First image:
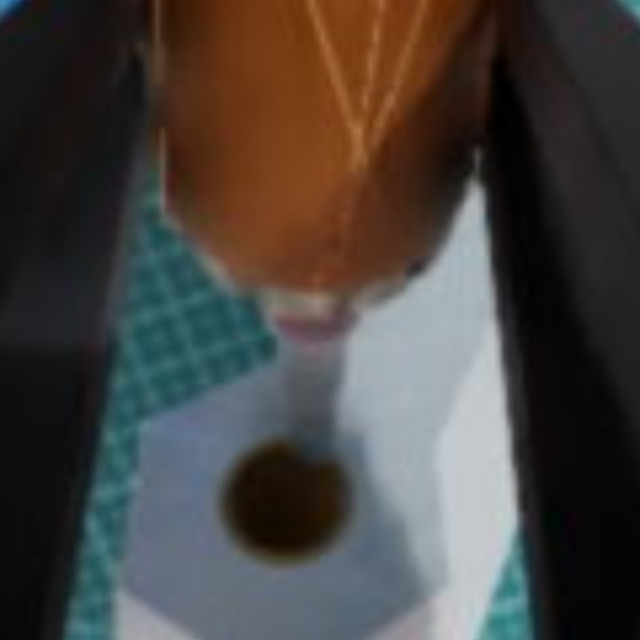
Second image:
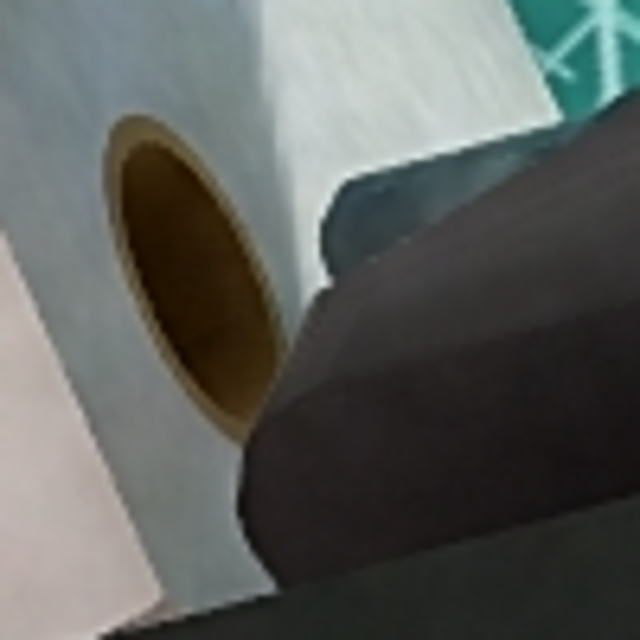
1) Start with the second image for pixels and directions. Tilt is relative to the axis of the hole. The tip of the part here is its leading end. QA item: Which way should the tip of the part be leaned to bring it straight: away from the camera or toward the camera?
The tip should be leaned 17.6° toward the camera.

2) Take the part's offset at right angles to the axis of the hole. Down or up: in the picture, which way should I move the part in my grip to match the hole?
up

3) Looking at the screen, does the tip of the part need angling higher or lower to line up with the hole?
Lower

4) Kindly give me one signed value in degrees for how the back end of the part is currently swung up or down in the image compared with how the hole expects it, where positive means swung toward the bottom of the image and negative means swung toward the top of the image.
+10.9°

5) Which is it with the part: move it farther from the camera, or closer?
Move it closer to the camera, 3.5 mm.

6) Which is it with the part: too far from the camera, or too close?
Too far from the camera, 3.5 mm.

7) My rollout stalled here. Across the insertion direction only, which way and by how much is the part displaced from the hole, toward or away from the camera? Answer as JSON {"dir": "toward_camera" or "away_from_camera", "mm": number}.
{"dir": "away_from_camera", "mm": 3.5}
